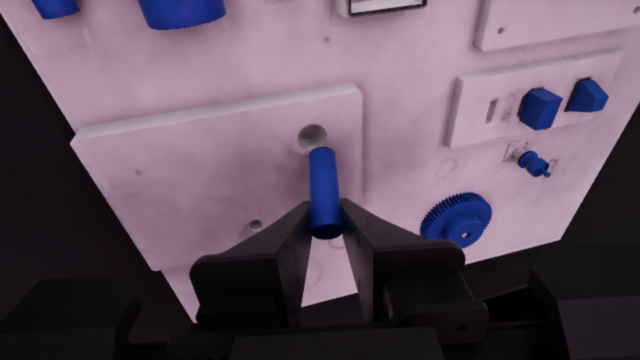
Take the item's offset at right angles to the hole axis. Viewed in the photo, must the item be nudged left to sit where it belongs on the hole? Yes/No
Yes
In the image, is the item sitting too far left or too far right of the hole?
Right
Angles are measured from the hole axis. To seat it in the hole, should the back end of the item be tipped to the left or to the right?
right
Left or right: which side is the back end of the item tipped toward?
Left
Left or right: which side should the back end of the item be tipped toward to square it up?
Right
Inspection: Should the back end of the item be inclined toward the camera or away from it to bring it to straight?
The back end should be inclined 11° toward the camera.
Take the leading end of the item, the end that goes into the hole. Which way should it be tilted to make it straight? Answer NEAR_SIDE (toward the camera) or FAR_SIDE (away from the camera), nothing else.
FAR_SIDE
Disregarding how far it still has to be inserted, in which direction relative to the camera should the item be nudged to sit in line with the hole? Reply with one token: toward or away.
toward
